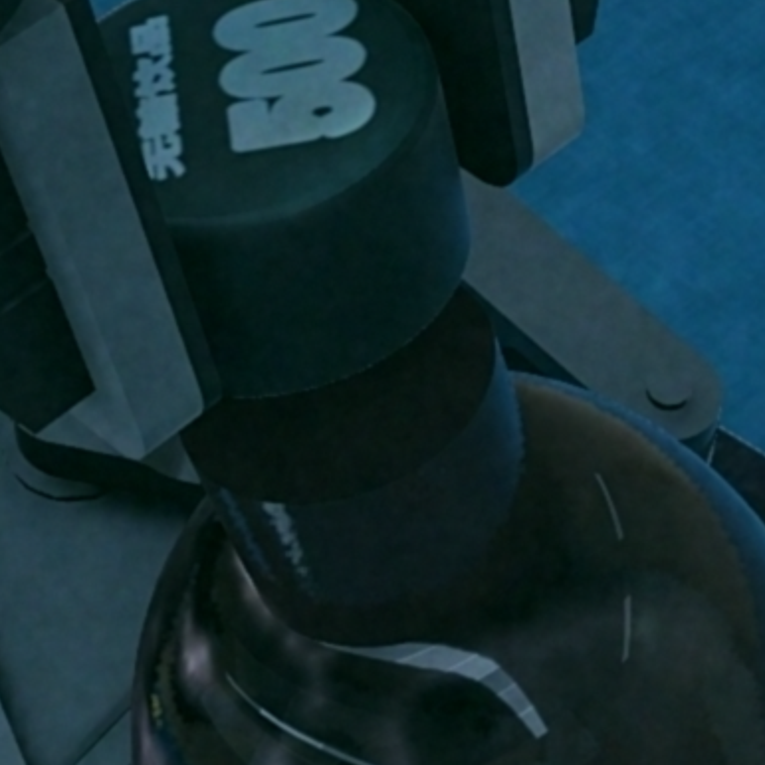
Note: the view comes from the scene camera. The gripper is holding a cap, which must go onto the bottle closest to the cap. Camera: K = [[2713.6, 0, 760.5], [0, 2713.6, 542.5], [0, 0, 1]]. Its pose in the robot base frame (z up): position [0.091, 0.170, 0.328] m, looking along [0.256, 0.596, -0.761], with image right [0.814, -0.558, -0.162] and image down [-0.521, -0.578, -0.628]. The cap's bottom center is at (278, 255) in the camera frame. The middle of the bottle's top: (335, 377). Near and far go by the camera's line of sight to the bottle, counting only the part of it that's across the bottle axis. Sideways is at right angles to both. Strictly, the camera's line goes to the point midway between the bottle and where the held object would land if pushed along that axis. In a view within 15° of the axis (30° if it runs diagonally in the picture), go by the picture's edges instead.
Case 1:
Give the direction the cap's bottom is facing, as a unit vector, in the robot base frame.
[-0.07, 0.04, -1.00]
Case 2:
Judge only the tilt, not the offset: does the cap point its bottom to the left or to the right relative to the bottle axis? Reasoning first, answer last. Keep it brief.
Bottom at (278, 255)
10 mm back along its center line: (247, 151)
If it were straight, that would be at (235, 153)
The difference has a component of 11.6 px to the right
At about 14.58 px/mm, that's 11.6 / 14.58 = 0.8 mm
Its top leans asin(0.8 / 10) = 5° that way, so its bottom points to the left
=> Left
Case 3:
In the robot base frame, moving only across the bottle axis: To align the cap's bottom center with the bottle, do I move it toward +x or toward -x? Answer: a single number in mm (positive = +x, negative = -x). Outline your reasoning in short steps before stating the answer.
Move to the right ≈ 0.4 mm, along [0.98, -0.22, 0.00]
Move further from the camera ≈ -5.2 mm, along [0.22, 0.98, 0.00]
x: 0.4 × 0.98 + -5.2 × 0.22 = -0.8 mm
=> -0.8
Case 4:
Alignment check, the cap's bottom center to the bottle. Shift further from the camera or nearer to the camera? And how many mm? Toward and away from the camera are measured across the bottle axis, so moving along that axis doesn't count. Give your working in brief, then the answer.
Bottom at (278, 255), bottle at (335, 377)
Gap along the axis ≈ 8.3 mm
Pushed straight on, it lands at (312, 334)
Its miss has a component of 48.5 px further from the camera
Scale that way ≈ 9.33 px/mm
Offset = 48.5 / 9.33 = 5.2 mm
=> 5.2 mm nearer
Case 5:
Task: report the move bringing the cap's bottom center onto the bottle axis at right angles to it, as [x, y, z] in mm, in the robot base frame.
[-0.8, -5.2, 0.0]
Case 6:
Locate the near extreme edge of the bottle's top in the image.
(381, 488)
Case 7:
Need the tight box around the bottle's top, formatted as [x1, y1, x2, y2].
[176, 261, 496, 504]
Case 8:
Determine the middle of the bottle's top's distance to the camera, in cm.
20.1 cm
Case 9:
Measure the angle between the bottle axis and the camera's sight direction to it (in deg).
47
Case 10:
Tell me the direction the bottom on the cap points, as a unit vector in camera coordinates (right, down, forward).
[0.08, 0.64, 0.77]
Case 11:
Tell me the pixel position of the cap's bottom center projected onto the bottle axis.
(302, 298)
